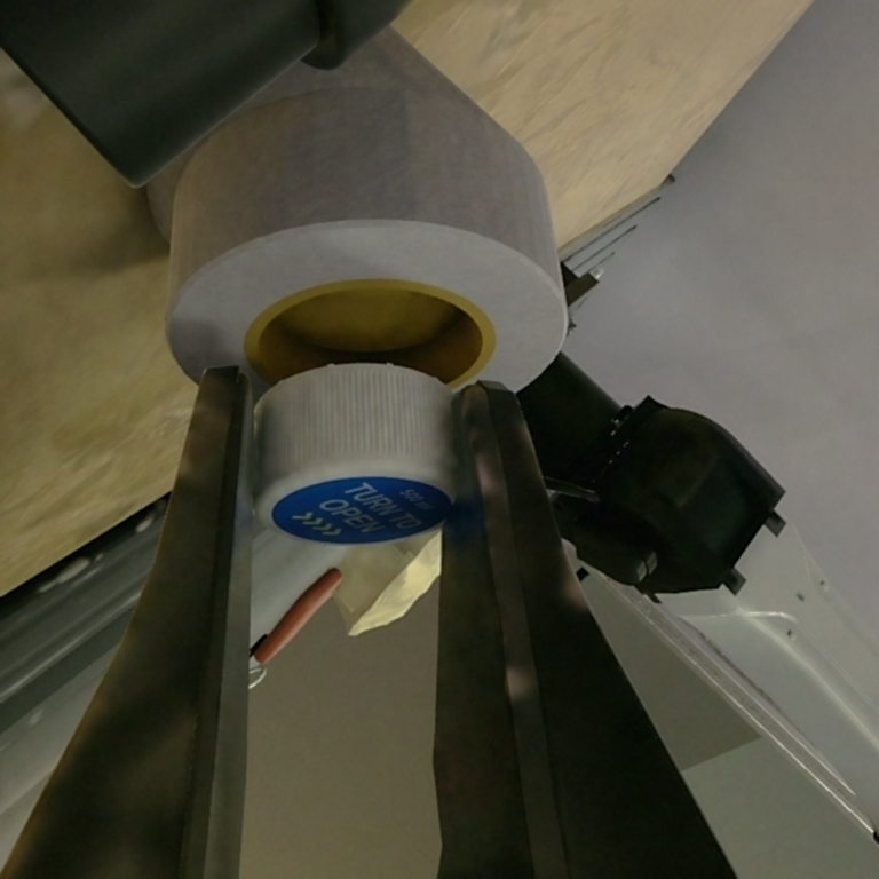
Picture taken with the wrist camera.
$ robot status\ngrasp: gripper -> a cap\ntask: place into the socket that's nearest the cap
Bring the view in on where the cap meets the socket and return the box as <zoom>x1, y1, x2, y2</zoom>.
<zoom>120, 150, 550, 580</zoom>
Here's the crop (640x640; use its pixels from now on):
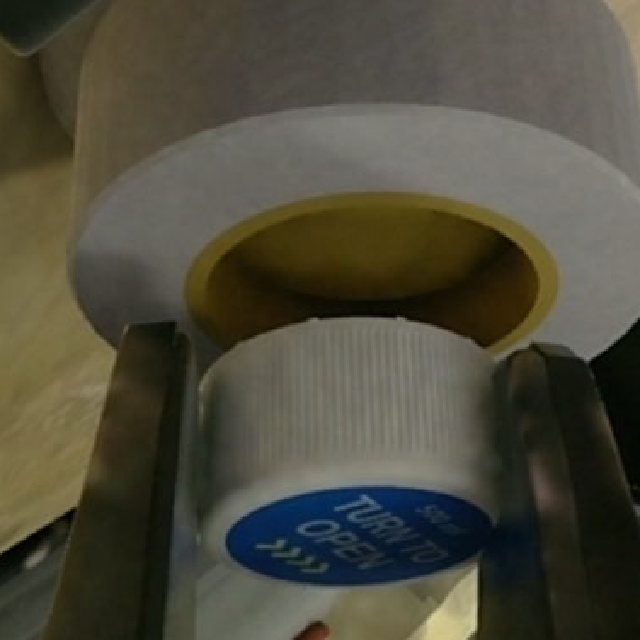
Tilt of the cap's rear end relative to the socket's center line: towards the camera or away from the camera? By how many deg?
towards, 4 degrees
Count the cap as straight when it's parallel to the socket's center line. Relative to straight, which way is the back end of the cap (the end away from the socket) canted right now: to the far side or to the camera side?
Camera side
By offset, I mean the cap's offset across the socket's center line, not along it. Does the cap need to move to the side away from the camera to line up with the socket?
No
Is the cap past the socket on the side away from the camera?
Yes
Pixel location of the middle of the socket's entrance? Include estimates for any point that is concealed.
(374, 300)
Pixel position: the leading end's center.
(354, 397)
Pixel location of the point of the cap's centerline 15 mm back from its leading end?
(360, 537)
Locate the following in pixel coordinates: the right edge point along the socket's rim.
(538, 295)
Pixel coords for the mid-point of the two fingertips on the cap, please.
(354, 410)
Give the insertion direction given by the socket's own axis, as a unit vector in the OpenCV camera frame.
[-0.08, -0.92, 0.39]
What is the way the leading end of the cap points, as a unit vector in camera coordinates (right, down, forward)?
[-0.09, -0.89, 0.45]
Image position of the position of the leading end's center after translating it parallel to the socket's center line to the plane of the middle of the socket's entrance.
(352, 343)
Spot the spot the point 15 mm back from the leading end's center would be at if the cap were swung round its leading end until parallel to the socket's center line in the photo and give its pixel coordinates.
(359, 541)
